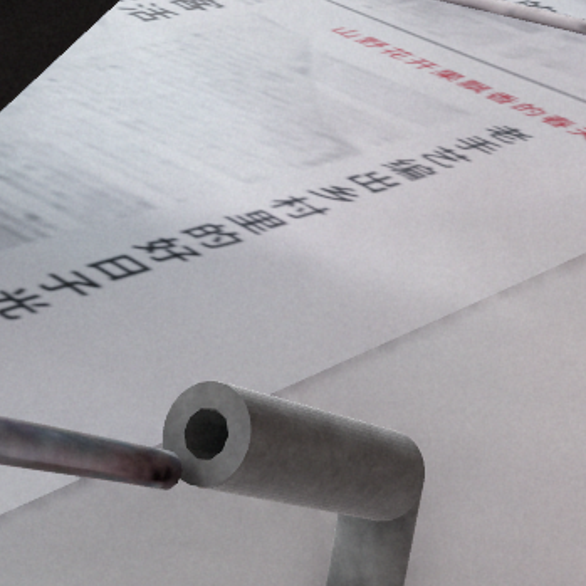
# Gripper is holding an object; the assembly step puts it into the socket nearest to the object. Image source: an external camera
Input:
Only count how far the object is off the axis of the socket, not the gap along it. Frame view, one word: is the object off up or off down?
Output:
down

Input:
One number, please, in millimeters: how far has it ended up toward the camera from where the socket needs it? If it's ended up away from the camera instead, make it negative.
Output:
-3.4 mm

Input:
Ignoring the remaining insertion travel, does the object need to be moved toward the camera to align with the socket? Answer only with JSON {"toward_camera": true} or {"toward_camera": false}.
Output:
{"toward_camera": true}

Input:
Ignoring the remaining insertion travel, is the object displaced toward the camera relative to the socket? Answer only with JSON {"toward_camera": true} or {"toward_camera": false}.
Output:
{"toward_camera": false}
